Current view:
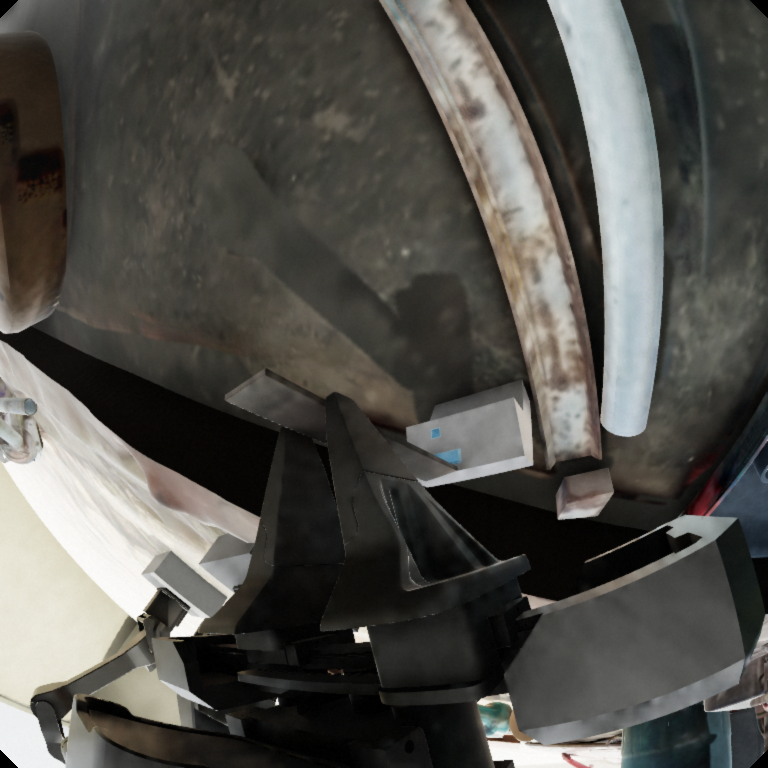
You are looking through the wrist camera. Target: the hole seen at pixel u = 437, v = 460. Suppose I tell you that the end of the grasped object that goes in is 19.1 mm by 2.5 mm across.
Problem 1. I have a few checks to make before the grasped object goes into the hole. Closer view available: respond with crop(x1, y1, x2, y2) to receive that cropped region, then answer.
crop(370, 430, 490, 550)
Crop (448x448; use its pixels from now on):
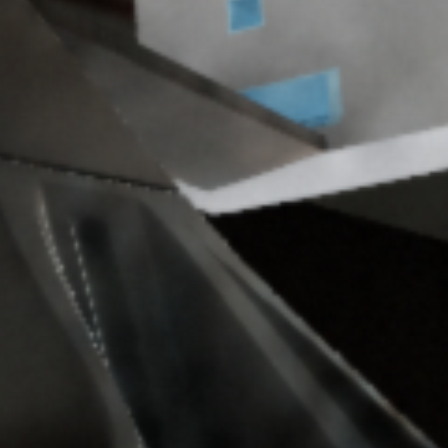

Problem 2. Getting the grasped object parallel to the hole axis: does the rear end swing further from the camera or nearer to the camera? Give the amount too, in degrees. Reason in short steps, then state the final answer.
If it were straight, the grasped object would be seen about 27° from end-on
It's seen about 32° from end-on
Its rear end leans 32 - 27 = 5° further from the camera, so its leading end points nearer to the camera
Answer: 5° nearer

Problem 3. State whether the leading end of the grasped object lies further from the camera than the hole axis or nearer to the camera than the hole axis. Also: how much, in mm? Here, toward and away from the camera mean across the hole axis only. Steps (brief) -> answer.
Leading end at [268, 167], hole at [253, 114]
Gap along the axis ≈ 2.8 mm
Pushed straight in, it lands at [276, 170]
Its miss has a component of 45.8 px nearer to the camera
Scale that way ≈ 6.17 px/mm
Offset = 45.8 / 6.17 = 7.4 mm
Answer: 7.4 mm nearer

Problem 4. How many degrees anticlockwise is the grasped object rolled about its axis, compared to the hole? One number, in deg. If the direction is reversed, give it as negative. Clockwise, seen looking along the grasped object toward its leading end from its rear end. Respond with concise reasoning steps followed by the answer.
Across its leading end, its midline runs from [266, 158] to [270, 175]
Matched to the hole, that would run from [268, 158] to [269, 175]
So it's rolled about 8° anticlockwise
Answer: 8

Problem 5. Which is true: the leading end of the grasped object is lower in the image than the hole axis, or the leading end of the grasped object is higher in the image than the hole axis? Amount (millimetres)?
5.8 mm lower

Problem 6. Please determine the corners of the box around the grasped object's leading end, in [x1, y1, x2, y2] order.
[211, 138, 327, 190]

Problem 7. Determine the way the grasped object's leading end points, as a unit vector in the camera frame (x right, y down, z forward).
[0.60, 0.40, 0.69]

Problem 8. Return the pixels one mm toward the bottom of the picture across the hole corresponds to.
6.9

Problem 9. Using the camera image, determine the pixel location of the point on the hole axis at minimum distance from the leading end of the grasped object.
[245, 110]
